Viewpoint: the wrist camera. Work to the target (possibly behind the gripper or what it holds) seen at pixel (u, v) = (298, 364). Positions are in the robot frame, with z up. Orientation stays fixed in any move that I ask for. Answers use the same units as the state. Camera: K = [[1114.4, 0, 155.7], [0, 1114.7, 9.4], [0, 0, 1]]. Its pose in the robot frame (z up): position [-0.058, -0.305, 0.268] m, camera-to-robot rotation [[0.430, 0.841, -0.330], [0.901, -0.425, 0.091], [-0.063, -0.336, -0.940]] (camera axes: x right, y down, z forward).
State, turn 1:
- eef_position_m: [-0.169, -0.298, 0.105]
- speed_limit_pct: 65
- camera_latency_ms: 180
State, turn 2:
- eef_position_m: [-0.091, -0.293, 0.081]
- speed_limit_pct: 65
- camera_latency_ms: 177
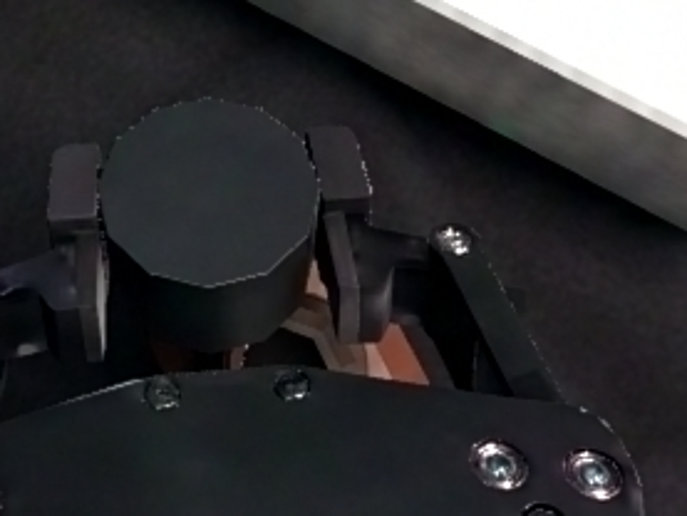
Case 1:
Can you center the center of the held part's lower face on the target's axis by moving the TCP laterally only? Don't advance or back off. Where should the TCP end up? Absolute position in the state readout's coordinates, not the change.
[-0.069, -0.287, 0.081]

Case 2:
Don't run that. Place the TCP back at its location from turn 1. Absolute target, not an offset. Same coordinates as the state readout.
[-0.169, -0.298, 0.105]
